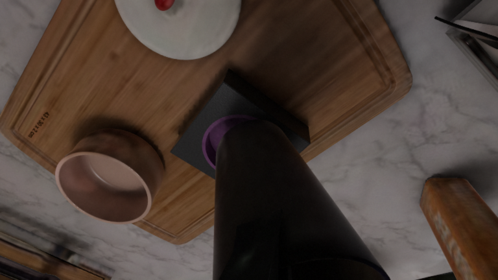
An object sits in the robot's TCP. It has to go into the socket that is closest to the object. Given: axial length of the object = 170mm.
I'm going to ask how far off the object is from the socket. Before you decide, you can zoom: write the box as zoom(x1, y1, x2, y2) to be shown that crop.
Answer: zoom(140, 20, 400, 280)
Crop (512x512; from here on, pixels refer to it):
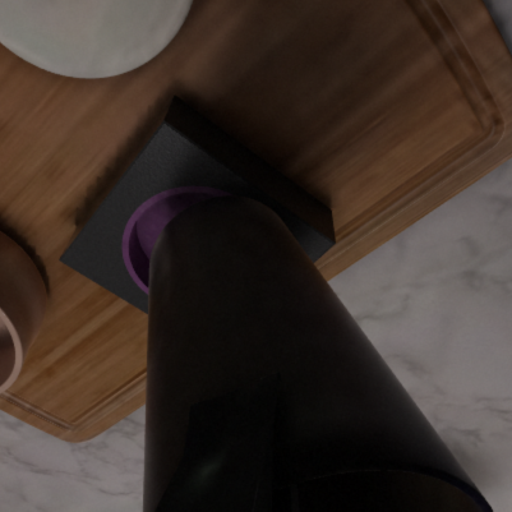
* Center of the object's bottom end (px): [220, 261]
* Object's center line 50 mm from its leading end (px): [238, 318]
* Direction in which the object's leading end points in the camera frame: [-0.14, -0.44, 0.88]
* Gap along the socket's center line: 20.6 mm
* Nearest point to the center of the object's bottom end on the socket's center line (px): [191, 276]
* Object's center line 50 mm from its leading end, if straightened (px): [210, 330]
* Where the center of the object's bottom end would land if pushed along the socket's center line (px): [224, 238]
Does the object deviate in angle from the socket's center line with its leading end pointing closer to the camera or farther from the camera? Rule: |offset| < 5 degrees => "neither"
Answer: Farther
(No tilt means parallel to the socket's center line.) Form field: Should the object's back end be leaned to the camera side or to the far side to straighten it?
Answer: The back end should be leaned 9° to the far side.
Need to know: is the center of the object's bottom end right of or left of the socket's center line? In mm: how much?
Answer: Right, 13.2 mm
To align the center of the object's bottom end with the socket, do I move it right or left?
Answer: Left
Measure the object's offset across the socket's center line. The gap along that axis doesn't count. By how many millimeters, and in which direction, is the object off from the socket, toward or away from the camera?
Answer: 12.9 mm toward the camera
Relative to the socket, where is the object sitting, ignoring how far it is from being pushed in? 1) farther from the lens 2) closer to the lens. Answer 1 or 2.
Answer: 2
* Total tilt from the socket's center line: 15 degrees
